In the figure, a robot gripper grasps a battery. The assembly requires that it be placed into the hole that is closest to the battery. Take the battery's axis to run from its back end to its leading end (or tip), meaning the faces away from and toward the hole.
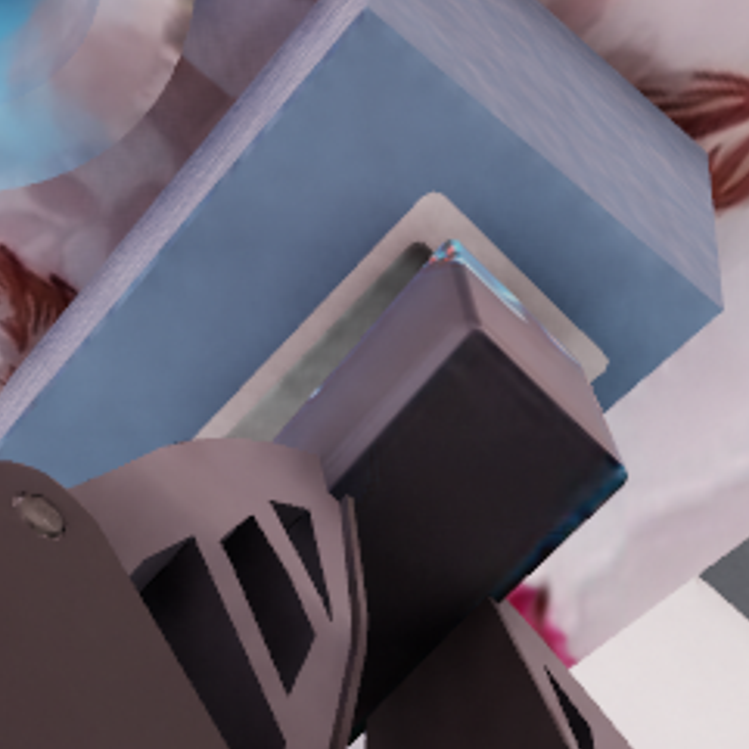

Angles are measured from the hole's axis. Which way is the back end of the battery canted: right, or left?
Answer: It's canted right.
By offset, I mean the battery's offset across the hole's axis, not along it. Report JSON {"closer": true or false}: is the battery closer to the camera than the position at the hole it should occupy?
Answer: {"closer": true}
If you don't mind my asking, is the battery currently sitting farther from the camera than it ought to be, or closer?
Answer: closer
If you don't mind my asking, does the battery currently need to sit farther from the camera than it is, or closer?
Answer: farther
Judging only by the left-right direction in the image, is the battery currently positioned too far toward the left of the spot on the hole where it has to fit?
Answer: No
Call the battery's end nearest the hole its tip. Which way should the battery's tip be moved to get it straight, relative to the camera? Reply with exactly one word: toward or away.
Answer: toward
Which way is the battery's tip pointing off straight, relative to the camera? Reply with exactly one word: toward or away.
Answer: away
